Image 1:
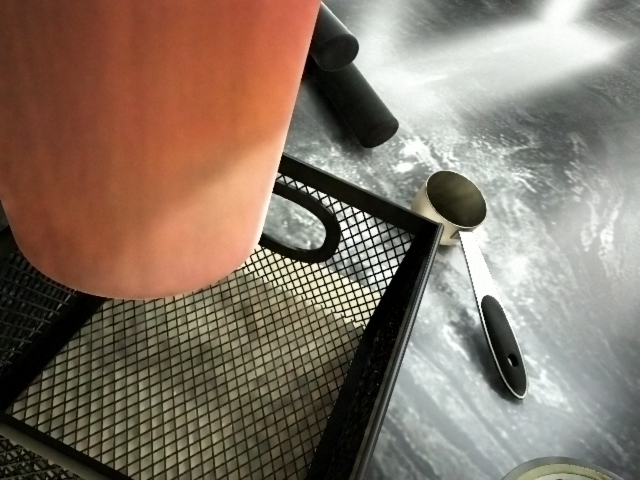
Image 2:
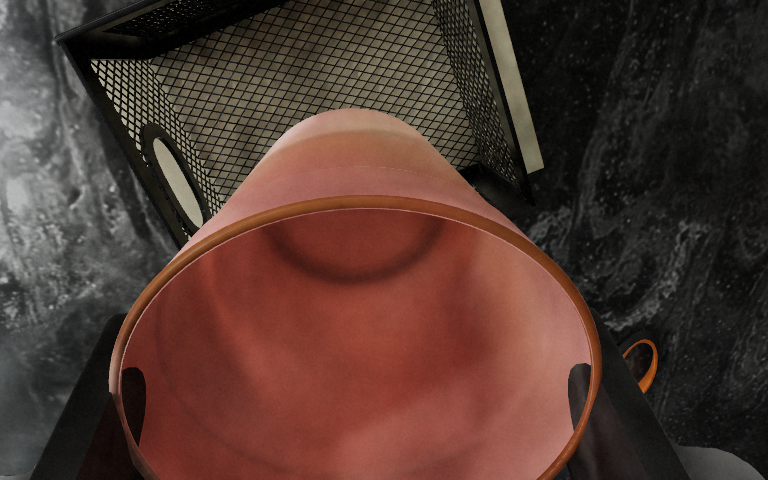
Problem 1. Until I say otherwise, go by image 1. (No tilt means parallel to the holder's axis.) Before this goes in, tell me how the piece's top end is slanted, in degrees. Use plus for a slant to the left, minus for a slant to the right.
+5°

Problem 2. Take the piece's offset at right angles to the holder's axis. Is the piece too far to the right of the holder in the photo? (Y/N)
N

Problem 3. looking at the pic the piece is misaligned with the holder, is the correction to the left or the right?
to the right

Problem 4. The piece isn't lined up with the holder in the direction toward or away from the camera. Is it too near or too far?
Too far

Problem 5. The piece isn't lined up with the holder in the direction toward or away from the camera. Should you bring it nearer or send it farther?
Nearer

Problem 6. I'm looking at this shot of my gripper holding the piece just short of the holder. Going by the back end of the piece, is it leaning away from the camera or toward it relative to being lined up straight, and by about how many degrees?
Away from the camera, 7°

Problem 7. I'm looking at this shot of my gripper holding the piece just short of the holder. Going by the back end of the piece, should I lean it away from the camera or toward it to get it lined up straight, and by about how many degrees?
Toward the camera, 7°

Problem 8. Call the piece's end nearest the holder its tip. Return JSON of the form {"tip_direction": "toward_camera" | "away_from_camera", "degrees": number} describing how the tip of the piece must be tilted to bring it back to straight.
{"tip_direction": "away_from_camera", "degrees": 7}
